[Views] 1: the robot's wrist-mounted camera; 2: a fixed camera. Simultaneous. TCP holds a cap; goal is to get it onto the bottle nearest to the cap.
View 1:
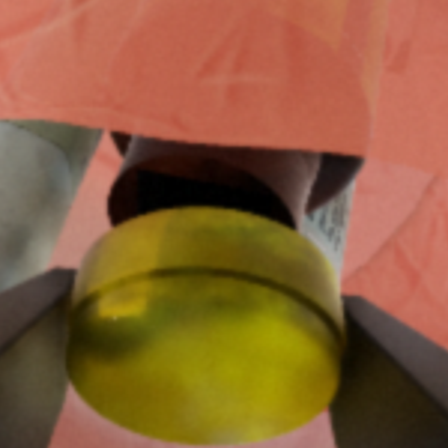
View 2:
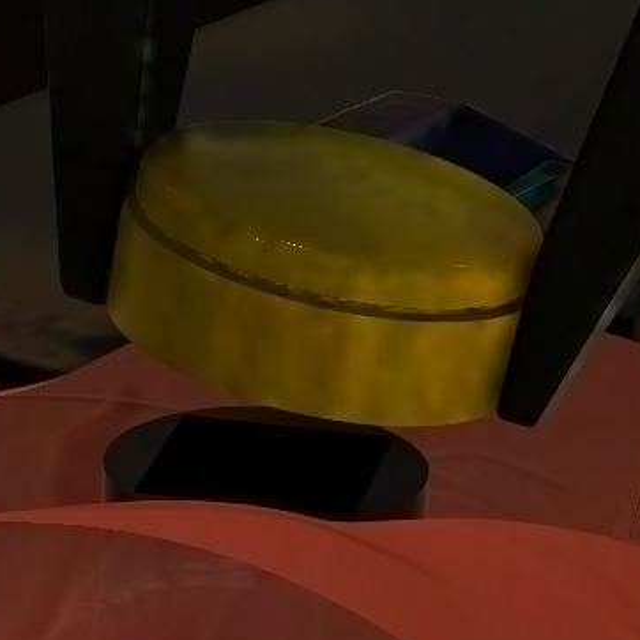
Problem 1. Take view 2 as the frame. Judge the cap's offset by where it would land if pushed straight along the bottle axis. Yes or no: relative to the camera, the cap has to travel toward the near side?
No

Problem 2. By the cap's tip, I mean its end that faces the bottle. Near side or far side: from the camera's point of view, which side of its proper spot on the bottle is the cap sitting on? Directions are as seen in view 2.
Near side

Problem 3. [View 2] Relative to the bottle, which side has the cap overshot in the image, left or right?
Right

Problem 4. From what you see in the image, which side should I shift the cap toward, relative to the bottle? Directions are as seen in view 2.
The left

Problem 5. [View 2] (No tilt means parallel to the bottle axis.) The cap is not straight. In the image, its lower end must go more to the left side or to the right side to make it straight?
right

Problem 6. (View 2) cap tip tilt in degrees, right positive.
-9

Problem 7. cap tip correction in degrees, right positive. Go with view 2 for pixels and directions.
9
